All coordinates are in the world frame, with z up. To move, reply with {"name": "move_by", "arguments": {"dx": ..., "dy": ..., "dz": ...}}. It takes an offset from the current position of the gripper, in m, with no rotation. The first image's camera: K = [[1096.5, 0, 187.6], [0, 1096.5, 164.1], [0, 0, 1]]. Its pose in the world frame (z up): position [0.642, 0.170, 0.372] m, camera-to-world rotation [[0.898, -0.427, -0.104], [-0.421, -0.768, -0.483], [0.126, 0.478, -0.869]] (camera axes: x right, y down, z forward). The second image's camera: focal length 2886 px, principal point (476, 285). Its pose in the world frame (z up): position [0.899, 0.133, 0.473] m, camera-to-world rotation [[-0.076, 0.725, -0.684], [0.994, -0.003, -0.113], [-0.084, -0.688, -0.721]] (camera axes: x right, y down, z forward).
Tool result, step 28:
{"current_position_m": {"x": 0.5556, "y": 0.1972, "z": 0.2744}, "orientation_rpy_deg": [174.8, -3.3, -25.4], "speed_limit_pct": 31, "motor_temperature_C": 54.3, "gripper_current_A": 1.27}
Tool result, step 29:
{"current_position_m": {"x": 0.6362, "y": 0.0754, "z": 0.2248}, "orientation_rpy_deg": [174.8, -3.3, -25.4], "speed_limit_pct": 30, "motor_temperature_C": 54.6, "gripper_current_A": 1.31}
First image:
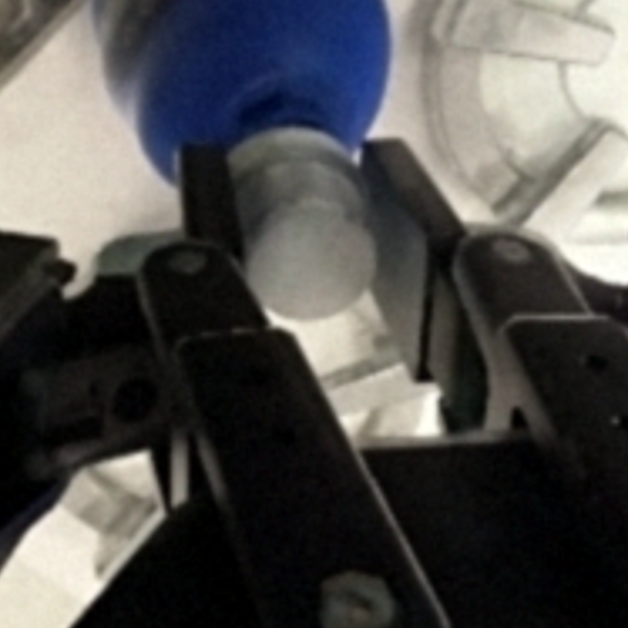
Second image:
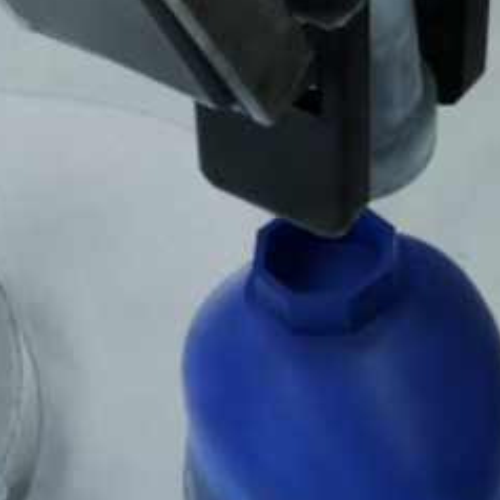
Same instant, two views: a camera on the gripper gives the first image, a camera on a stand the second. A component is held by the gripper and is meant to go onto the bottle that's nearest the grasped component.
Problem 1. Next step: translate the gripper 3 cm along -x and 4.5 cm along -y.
{"name": "move_by", "arguments": {"dx": -0.0300, "dy": -0.0450, "dz": 0.0000}}

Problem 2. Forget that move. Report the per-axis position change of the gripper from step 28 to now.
{"x": 0.0806, "y": -0.1218, "z": -0.0496}
